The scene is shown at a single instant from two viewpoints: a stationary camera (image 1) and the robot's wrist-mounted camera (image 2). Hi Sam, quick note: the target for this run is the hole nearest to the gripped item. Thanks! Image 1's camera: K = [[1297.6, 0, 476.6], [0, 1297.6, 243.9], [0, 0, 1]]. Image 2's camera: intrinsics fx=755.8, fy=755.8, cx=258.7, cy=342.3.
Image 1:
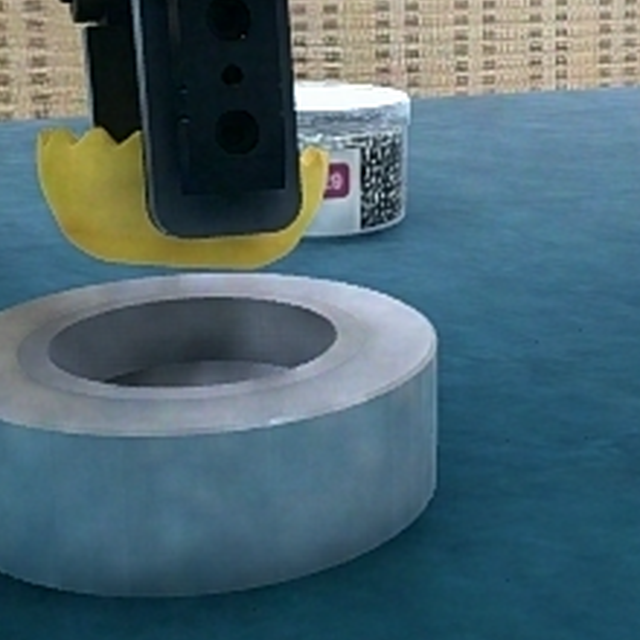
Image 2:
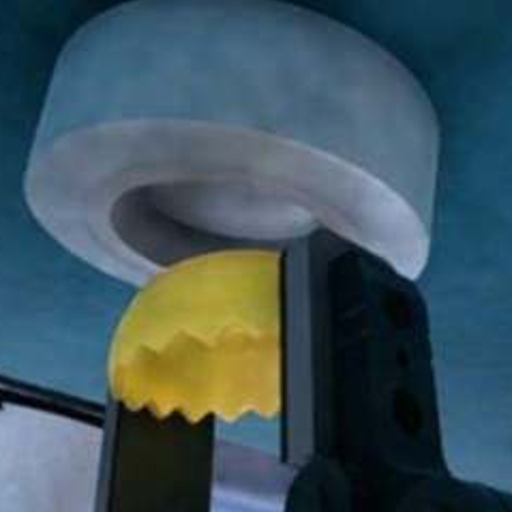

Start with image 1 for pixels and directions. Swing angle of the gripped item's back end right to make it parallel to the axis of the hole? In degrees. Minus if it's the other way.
-6

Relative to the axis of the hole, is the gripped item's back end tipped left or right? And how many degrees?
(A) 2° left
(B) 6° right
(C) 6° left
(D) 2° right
B

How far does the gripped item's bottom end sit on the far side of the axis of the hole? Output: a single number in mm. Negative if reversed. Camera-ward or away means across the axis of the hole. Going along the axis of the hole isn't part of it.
6.5

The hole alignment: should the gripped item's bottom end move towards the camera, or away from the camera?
towards

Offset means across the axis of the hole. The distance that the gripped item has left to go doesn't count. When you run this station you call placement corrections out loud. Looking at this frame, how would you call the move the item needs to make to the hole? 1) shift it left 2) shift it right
2

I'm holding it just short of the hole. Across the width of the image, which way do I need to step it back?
To the right.

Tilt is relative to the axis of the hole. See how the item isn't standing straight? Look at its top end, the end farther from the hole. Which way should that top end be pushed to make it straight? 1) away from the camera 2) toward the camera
2

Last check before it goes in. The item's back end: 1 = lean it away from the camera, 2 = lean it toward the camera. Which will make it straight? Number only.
2

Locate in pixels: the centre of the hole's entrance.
(195, 337)

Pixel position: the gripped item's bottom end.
(179, 264)

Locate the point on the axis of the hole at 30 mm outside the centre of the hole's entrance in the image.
(186, 159)

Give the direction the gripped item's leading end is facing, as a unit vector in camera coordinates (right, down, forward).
[-0.06, 1.00, 0.00]

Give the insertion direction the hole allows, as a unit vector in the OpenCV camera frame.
[-0.01, 0.97, 0.25]

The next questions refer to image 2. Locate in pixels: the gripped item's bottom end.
(234, 283)

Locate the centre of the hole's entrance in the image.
(225, 241)

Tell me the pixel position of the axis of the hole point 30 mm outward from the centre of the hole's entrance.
(198, 384)

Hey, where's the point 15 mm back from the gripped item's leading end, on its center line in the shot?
(241, 357)

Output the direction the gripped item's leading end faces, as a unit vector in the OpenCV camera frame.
[-0.09, -0.92, 0.37]

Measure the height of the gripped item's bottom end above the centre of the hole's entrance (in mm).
11.0

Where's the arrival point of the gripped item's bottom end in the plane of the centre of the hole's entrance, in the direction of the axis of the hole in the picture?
(243, 231)

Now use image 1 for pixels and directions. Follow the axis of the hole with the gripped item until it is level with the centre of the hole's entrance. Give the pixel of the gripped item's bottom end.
(182, 326)

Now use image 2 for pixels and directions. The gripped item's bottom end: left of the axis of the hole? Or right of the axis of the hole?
right
